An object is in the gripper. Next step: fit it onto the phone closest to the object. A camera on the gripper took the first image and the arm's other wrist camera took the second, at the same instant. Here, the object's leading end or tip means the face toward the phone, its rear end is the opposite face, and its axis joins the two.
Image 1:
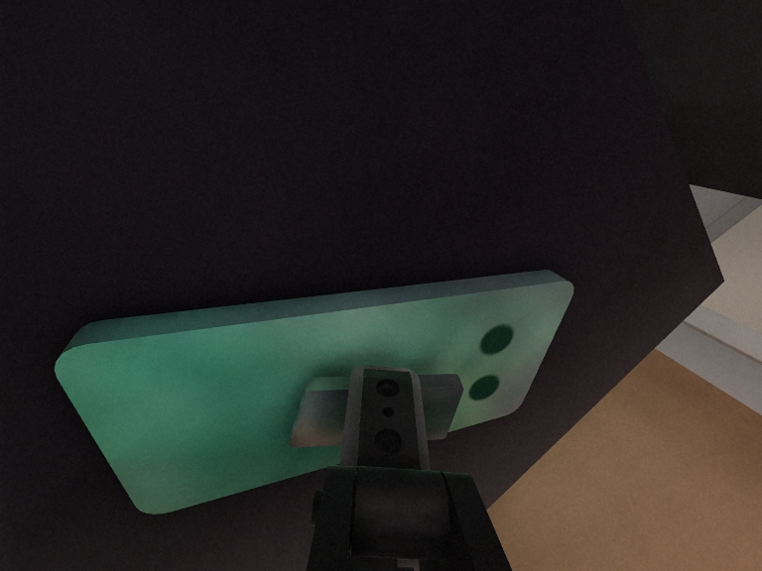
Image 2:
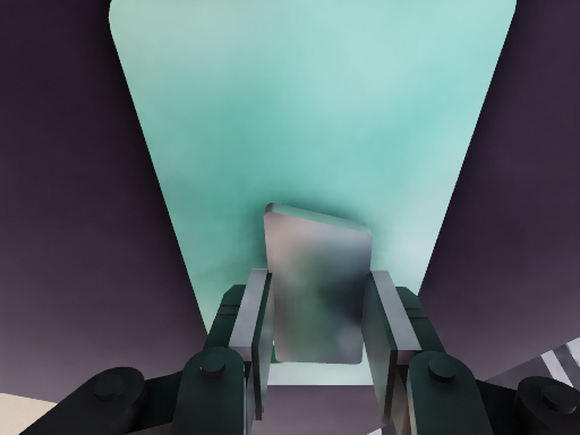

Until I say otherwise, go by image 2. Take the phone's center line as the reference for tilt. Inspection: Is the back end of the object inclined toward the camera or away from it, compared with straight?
The back end is inclined 13.6° toward the camera.
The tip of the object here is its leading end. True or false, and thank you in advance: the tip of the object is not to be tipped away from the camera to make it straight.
True
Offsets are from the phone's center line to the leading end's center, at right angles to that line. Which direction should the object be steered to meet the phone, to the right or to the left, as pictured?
It should be steered to the left.
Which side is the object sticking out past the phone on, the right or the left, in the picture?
right
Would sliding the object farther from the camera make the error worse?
No
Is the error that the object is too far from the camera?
No
